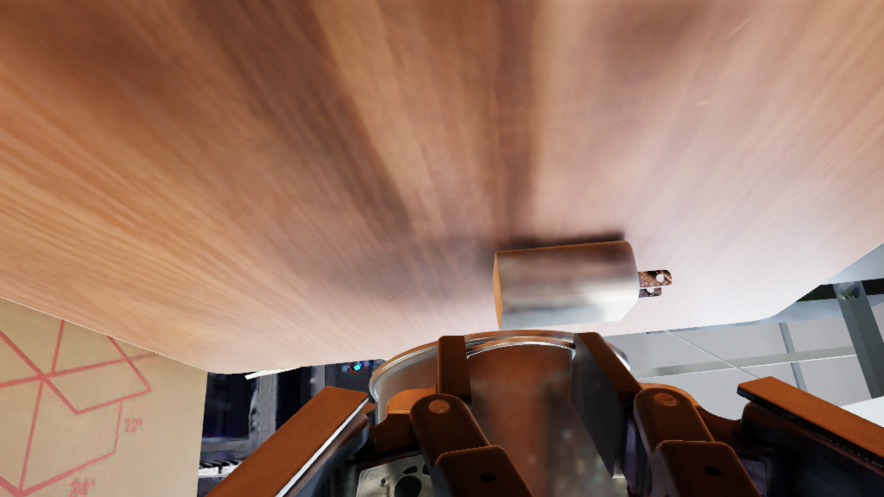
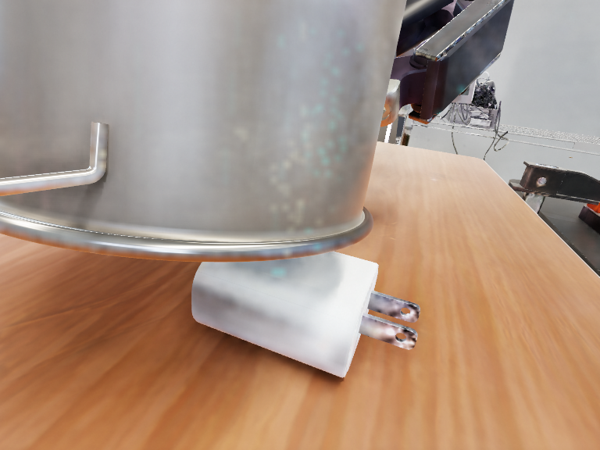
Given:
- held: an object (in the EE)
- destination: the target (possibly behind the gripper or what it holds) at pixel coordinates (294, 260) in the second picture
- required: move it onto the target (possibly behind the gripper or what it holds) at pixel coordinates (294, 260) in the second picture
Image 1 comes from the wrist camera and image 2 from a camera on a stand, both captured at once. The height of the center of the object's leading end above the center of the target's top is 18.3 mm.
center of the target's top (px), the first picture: (564, 317)
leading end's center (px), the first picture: (497, 379)
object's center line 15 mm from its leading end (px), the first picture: (501, 420)
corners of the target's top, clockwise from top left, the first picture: (501, 311), (640, 299), (620, 322), (497, 333)
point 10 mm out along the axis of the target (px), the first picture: (568, 344)
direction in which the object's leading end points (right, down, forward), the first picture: [-0.05, -0.86, 0.51]
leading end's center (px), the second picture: (196, 195)
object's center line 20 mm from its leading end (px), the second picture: (202, 120)
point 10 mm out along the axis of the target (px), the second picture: (298, 230)
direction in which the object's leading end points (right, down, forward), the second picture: [-0.15, 0.96, 0.25]
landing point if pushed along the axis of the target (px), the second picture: (196, 254)
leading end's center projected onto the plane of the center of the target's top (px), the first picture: (492, 332)
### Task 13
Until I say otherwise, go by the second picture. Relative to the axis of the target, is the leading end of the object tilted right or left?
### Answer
left
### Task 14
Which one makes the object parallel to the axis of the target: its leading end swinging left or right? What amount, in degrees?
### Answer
3 deg right
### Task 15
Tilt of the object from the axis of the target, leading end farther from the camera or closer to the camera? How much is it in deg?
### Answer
8 deg closer
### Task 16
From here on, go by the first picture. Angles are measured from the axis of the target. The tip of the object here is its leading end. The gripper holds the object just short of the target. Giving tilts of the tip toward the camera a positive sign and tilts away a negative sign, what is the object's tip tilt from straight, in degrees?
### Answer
-9°
